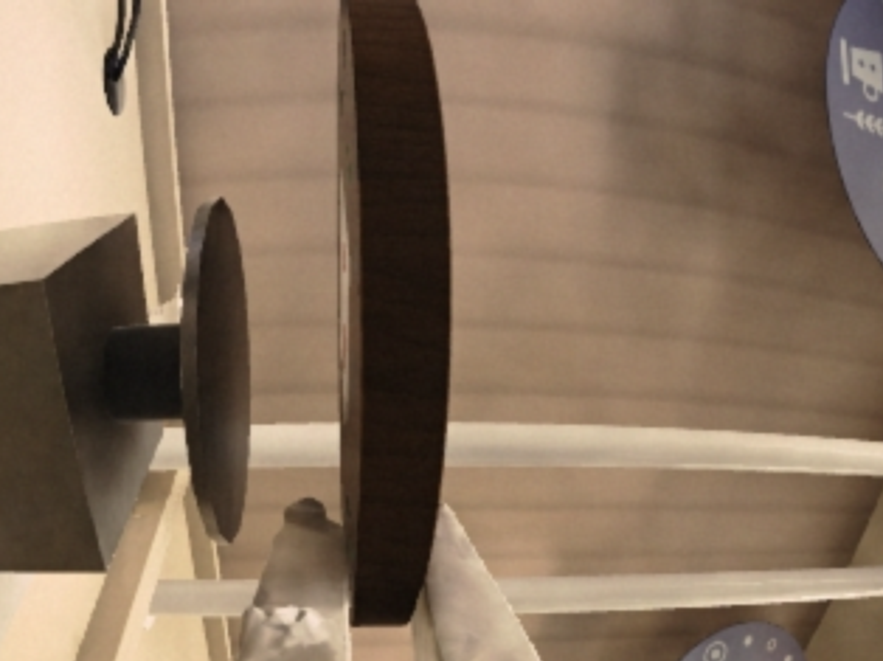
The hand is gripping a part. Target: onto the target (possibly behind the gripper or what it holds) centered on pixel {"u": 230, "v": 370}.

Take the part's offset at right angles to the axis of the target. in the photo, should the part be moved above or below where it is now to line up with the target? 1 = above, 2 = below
2

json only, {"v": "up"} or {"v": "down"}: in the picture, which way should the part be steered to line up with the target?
{"v": "down"}

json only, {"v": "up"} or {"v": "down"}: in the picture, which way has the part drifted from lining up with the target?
{"v": "up"}
